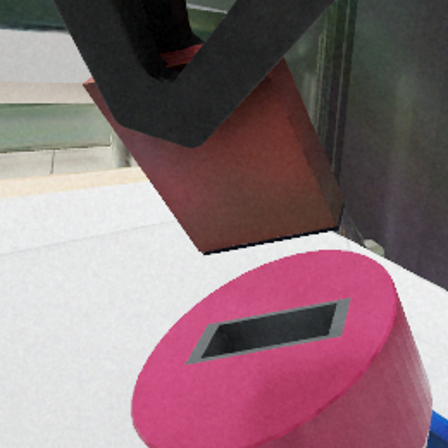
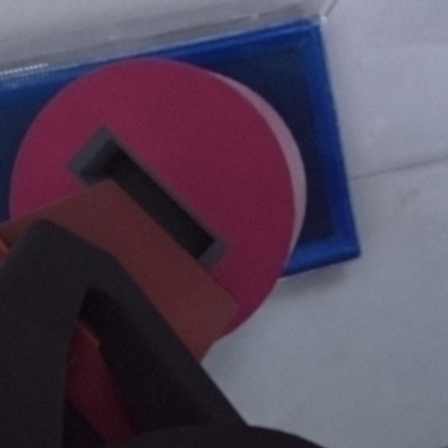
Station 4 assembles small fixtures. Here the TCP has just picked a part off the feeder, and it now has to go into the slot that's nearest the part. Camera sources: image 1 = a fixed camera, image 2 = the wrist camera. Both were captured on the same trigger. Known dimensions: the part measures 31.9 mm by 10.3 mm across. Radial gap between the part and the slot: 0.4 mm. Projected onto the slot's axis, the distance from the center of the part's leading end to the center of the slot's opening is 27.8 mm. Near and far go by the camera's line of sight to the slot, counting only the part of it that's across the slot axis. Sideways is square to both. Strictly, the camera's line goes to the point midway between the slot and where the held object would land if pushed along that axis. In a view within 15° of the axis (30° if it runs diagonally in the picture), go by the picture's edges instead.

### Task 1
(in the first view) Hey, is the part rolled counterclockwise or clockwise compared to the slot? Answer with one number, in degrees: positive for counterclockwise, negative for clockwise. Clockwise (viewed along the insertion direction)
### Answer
0.4

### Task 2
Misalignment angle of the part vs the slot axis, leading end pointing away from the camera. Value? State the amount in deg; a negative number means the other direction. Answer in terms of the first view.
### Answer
5.1

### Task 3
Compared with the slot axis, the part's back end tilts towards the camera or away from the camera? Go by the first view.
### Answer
Towards

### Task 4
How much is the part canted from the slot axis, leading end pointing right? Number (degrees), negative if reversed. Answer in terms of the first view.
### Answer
2.8
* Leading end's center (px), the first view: [276, 229]
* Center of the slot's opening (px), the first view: [271, 329]
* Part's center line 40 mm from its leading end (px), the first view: [189, 70]
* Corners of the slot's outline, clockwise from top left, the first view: [218, 325], [337, 302], [328, 335], [200, 358]
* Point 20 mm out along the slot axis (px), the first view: [238, 270]
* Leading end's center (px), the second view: [158, 258]
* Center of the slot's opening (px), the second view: [145, 206]
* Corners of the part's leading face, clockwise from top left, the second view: [114, 177], [241, 301], [204, 340], [80, 217]
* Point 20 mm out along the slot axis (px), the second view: [118, 217]
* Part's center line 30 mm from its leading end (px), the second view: [93, 311]
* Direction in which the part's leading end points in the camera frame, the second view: [0.28, -0.04, 0.96]
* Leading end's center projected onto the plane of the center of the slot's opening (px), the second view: [190, 235]
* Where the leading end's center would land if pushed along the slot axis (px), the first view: [317, 314]

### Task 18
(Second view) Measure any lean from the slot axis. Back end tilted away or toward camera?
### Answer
away

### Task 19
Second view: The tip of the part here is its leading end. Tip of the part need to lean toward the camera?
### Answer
No
